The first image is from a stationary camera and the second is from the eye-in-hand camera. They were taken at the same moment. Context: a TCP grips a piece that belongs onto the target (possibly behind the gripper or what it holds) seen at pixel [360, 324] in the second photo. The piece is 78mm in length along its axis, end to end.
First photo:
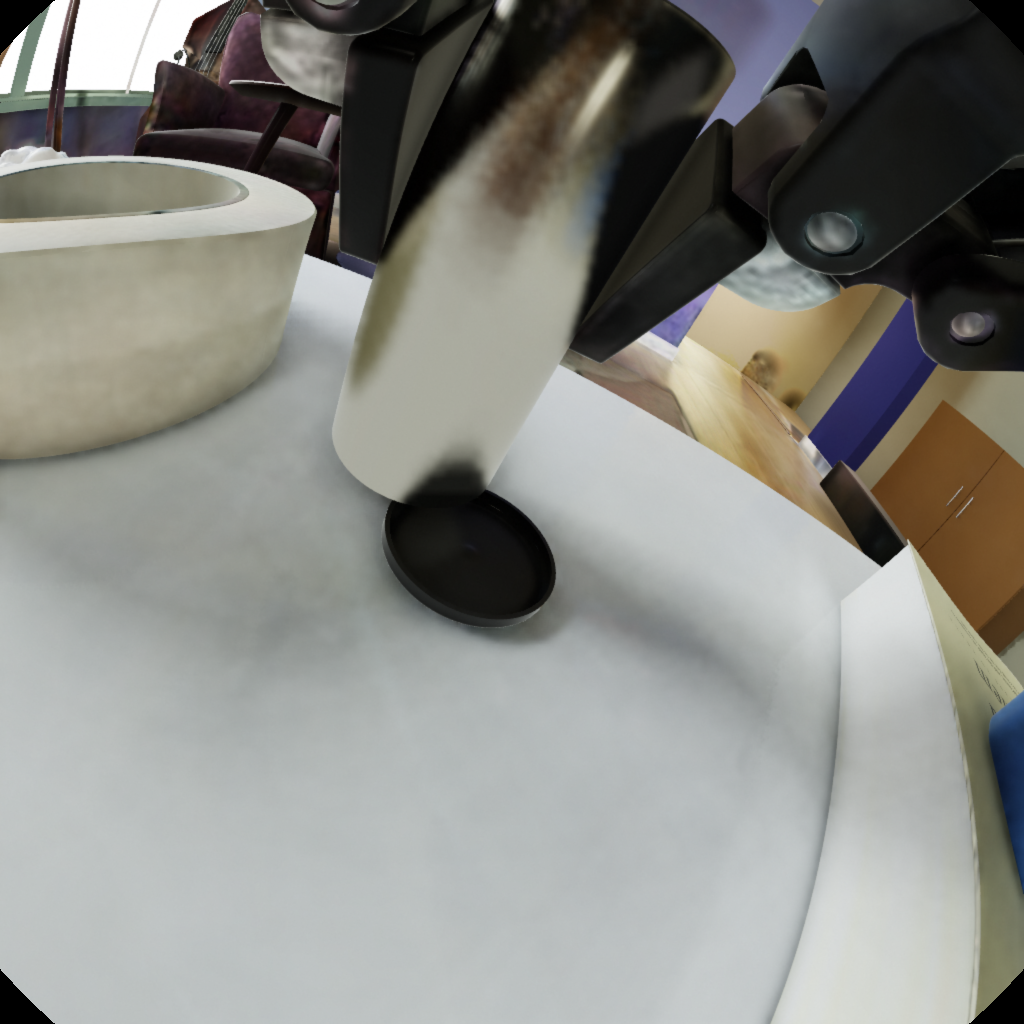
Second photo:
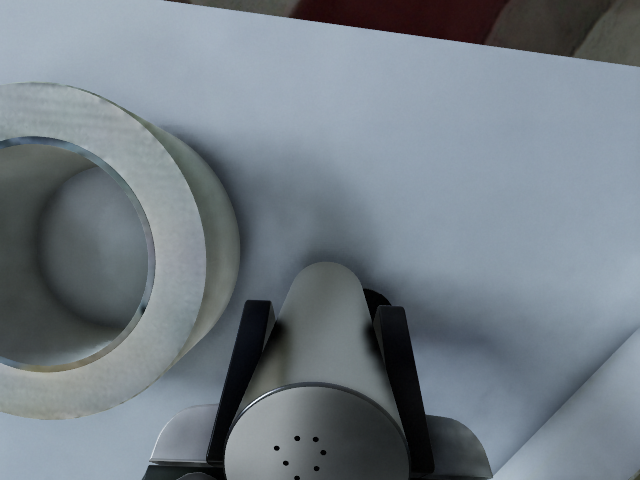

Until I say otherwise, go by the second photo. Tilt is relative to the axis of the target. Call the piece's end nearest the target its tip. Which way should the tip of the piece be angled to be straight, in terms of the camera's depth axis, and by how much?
Away from the camera, 6°
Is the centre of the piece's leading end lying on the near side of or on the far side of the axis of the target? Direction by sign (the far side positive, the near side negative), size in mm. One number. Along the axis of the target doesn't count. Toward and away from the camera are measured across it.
-15.8
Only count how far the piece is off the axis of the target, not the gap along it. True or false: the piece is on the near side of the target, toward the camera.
True
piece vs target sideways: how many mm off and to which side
13.1 mm, left
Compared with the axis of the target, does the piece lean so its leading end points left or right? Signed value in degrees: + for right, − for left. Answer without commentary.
1
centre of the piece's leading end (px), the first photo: x=415, y=442
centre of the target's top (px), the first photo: x=474, y=541
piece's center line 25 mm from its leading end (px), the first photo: x=463, y=328
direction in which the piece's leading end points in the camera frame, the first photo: [-0.41, 0.63, 0.66]
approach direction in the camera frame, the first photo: [-0.42, 0.70, 0.58]
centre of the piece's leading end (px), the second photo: x=326, y=297
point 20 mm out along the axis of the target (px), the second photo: x=365, y=343
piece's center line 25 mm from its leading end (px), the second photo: x=324, y=324
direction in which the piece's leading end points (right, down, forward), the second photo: [0.04, -0.17, 0.98]
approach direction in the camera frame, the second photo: [0.04, -0.07, 1.00]
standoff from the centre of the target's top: 6.4 mm
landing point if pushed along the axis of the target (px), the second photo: x=326, y=293
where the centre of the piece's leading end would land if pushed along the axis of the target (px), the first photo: x=405, y=468
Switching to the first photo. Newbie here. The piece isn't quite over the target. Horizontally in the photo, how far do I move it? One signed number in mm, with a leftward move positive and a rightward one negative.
-17.3 mm
